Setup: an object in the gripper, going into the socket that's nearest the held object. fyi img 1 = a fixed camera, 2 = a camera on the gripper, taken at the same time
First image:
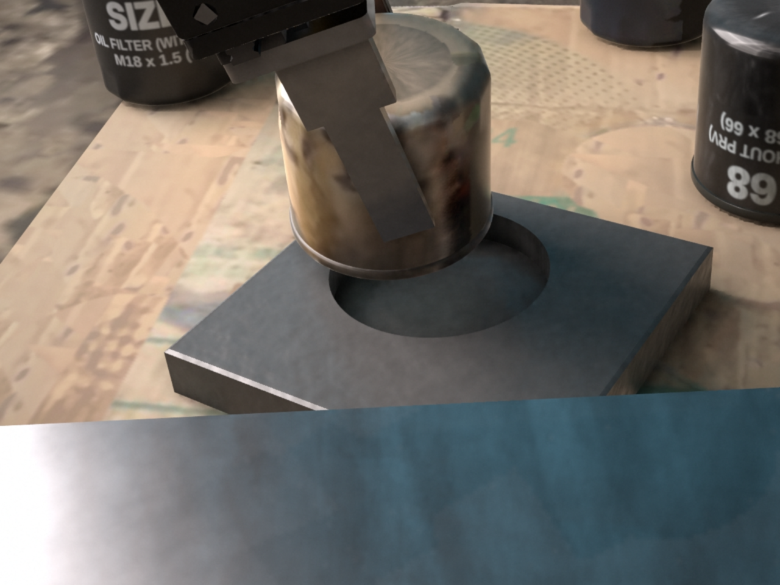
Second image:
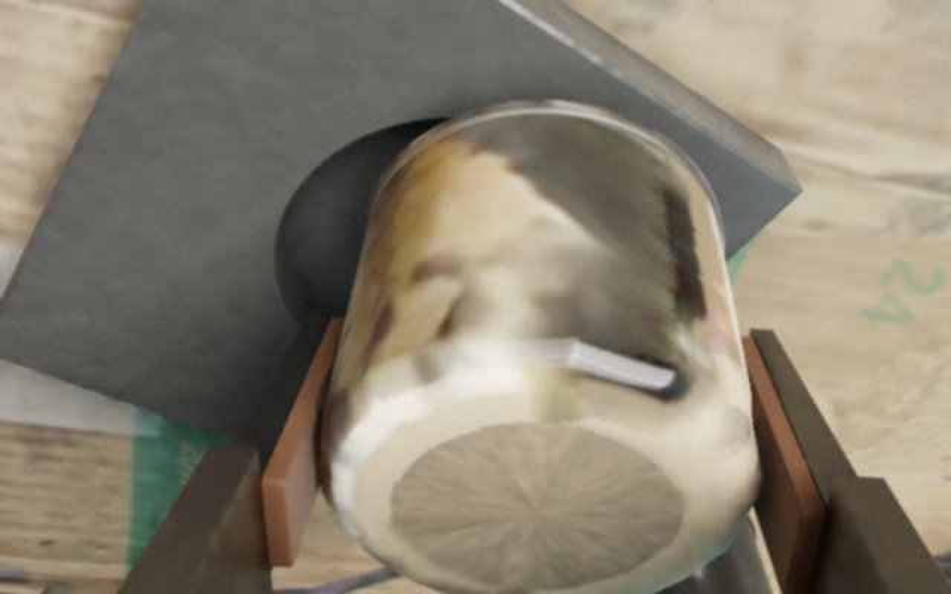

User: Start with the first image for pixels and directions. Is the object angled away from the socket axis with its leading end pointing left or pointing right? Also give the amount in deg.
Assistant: Left, 1.8 degrees
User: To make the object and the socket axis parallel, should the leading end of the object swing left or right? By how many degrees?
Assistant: Right, 1.8 degrees
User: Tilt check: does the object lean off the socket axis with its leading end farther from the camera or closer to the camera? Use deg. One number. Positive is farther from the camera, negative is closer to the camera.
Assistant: 7.2
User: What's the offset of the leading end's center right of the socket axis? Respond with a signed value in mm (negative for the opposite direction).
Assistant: -13.8
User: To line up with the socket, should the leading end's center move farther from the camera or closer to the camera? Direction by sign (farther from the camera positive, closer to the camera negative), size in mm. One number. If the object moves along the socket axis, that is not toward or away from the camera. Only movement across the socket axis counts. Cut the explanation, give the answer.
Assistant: -17.4
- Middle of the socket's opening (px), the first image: [438, 268]
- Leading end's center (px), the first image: [391, 215]
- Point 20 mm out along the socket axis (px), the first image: [434, 217]
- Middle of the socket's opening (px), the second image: [449, 268]
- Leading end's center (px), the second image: [540, 247]
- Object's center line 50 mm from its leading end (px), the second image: [536, 457]
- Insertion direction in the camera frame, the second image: [-0.06, -0.66, 0.75]
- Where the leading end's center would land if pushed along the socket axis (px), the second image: [534, 212]
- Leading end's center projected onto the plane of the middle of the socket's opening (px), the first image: [394, 242]
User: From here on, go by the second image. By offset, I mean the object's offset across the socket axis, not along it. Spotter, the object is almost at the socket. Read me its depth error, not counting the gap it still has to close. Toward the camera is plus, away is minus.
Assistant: +12.1 mm
